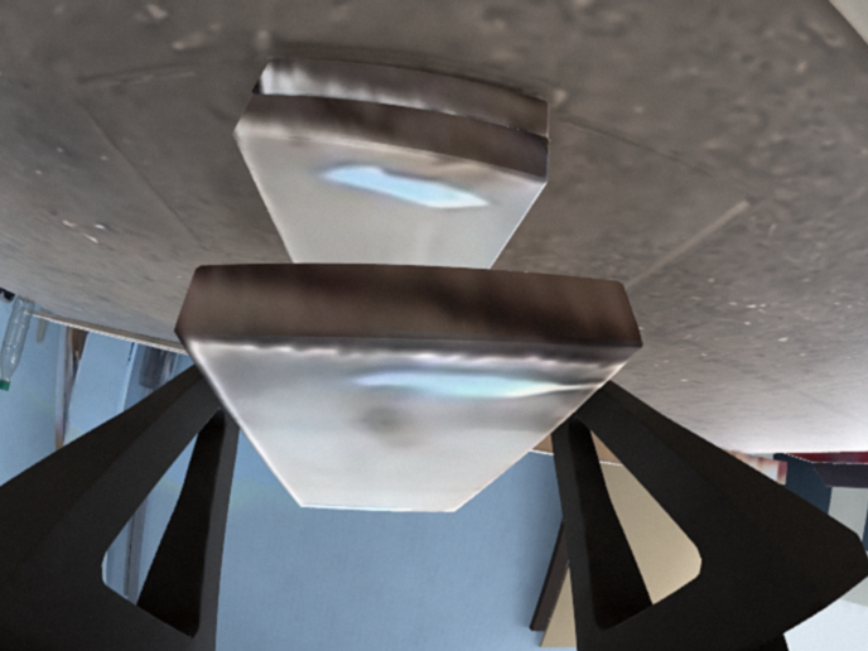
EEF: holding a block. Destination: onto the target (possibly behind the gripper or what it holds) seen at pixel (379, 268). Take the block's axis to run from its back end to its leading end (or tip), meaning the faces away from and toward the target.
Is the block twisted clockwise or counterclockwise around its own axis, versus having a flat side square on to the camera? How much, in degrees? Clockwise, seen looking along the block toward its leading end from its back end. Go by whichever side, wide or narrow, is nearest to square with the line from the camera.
Clockwise, 3 deg

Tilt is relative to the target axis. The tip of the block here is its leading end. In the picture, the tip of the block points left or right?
left

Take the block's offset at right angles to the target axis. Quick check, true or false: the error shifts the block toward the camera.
True

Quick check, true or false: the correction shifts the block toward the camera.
False

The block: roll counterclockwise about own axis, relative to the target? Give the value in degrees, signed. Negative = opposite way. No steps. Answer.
-1

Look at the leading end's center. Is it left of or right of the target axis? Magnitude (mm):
Right, 15 mm

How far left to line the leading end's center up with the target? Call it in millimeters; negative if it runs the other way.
15

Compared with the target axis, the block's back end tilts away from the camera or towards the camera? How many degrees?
Towards, 21 deg

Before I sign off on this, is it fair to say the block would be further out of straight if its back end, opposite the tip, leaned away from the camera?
No

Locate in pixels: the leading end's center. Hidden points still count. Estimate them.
(387, 428)

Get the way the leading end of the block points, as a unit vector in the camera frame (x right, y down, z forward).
[-0.01, -0.87, 0.49]

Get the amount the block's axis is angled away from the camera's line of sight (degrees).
69 deg

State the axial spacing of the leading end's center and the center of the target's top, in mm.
59 mm

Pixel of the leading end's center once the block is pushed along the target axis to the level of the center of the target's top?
(422, 259)

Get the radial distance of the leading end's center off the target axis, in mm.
23 mm
